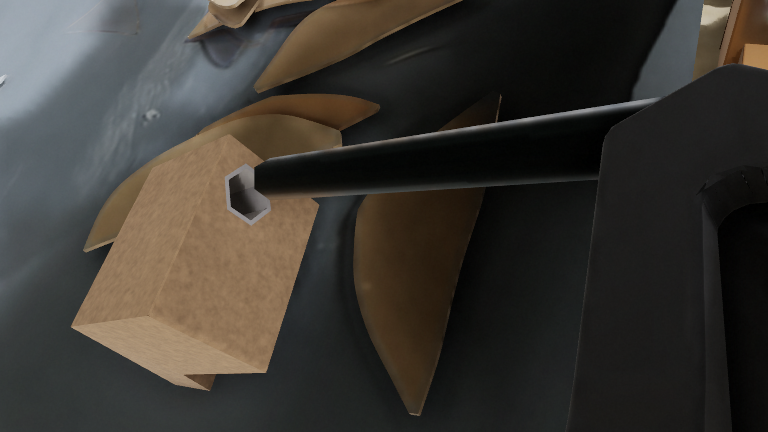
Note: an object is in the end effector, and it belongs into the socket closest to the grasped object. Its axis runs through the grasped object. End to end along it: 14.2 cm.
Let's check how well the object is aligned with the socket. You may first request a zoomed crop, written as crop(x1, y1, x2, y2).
crop(140, 50, 390, 300)
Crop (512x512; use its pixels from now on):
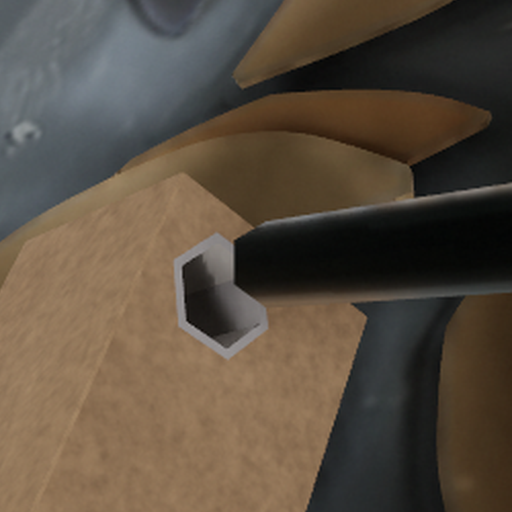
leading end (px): x=262, y=265
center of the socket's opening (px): x=222, y=295
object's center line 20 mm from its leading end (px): x=384, y=251
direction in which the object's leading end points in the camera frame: [-0.71, 0.02, 0.71]
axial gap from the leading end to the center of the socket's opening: 13.0 mm
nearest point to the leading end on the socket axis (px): x=298, y=270
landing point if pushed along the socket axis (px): x=187, y=290
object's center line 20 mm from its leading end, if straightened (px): x=400, y=218
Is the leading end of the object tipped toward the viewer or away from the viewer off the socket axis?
away
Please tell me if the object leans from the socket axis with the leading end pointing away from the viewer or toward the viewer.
away
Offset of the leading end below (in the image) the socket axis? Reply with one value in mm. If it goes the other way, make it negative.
-1.7
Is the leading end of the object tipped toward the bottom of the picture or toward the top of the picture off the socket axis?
up
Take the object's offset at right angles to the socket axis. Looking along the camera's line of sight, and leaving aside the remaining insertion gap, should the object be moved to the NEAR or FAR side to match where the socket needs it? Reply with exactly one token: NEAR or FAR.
FAR
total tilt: 12°
